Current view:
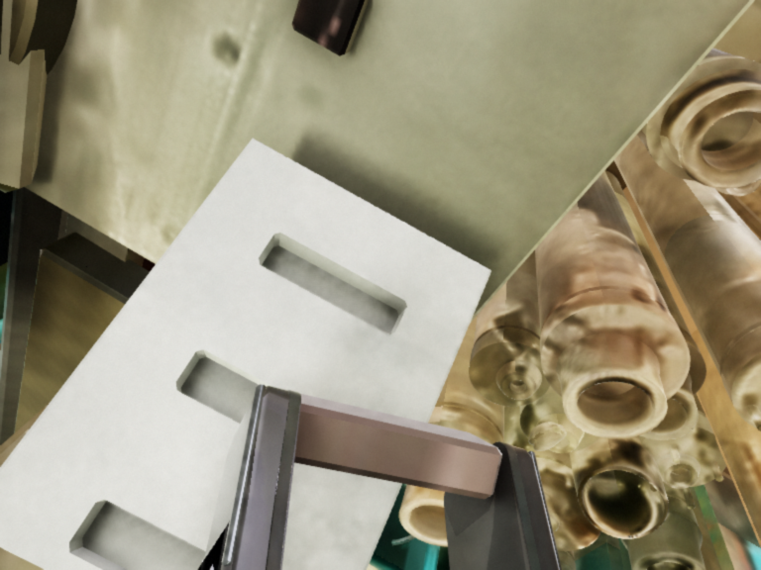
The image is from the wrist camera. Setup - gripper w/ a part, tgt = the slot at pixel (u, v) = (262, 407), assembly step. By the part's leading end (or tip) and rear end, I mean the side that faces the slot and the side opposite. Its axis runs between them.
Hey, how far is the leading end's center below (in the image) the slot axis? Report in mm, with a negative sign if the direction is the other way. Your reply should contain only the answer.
7.6

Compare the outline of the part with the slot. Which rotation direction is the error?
Counterclockwise

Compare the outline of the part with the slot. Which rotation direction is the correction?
Clockwise

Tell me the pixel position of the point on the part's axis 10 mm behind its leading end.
(394, 449)

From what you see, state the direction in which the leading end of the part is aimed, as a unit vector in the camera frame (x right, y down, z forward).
[-0.30, 0.04, 0.95]

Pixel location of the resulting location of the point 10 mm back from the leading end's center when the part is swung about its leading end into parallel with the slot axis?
(390, 431)

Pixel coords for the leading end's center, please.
(377, 435)

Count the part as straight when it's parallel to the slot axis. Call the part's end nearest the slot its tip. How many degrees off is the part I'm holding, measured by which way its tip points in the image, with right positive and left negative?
-5°

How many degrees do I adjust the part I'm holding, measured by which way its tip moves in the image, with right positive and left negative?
5°

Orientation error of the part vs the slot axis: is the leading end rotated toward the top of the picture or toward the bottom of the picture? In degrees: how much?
up, 17°

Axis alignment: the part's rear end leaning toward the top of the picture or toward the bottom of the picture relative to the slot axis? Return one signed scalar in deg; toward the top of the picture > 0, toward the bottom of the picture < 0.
-17

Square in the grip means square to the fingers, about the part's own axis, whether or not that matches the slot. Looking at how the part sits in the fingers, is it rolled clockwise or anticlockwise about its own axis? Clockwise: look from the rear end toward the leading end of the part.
anticlockwise

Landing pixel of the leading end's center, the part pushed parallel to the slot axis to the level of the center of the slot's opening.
(351, 443)

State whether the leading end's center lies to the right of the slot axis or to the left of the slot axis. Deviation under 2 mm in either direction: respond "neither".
right

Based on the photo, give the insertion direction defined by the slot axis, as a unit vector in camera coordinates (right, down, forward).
[-0.23, 0.34, 0.91]
